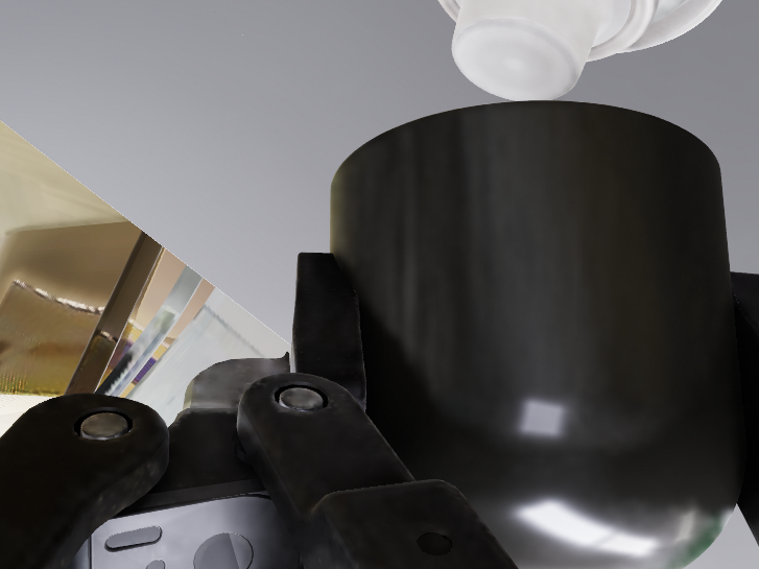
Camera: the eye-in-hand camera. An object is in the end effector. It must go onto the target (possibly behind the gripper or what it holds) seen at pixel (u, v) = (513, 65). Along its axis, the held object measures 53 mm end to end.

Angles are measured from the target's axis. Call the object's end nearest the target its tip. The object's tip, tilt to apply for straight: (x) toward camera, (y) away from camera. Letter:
y
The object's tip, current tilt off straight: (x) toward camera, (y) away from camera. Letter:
x
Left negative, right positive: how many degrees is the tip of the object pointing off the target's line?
-17°
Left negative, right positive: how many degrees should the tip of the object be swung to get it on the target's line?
17°
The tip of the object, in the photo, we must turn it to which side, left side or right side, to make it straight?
right
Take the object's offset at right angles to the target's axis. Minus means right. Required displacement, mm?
6.2 mm
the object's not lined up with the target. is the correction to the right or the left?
to the left
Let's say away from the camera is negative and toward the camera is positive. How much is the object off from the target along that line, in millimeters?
-10.2 mm
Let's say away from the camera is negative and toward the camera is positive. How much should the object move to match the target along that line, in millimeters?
+10.2 mm
